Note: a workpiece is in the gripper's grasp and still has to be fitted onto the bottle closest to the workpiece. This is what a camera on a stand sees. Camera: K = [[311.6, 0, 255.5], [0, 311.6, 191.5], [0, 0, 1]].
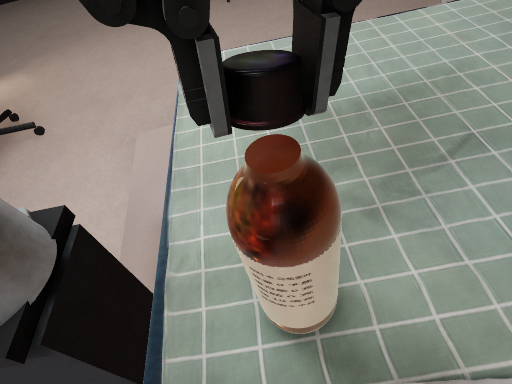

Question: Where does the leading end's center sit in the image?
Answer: [264, 112]
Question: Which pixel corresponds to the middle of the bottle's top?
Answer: [272, 152]
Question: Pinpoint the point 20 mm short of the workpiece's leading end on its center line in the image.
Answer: [260, 61]
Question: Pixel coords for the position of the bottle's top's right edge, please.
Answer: [300, 147]
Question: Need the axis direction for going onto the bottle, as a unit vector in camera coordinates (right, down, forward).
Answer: [0.17, 0.64, 0.75]
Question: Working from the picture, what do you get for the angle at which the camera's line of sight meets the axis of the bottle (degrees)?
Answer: 48 deg
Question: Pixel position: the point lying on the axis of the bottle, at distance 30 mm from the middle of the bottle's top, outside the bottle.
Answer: [262, 95]
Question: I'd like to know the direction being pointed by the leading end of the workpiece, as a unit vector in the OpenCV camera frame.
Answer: [0.09, 0.80, 0.59]
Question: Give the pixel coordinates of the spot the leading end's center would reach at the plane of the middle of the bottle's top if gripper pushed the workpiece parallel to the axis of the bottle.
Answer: [271, 152]
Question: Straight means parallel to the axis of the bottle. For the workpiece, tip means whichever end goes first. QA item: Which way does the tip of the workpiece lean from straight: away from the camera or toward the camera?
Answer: The tip leans 12° toward the camera.
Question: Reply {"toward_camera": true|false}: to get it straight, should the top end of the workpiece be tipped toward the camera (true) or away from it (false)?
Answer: {"toward_camera": true}
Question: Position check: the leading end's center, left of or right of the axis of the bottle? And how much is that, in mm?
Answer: left, 0.4 mm
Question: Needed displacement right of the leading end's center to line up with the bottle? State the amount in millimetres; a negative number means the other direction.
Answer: 0.4
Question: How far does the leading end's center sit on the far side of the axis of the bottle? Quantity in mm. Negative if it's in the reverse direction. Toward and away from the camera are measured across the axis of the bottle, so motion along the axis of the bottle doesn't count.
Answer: 0.0
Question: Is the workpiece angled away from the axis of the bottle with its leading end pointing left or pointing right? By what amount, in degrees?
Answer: left, 6 deg
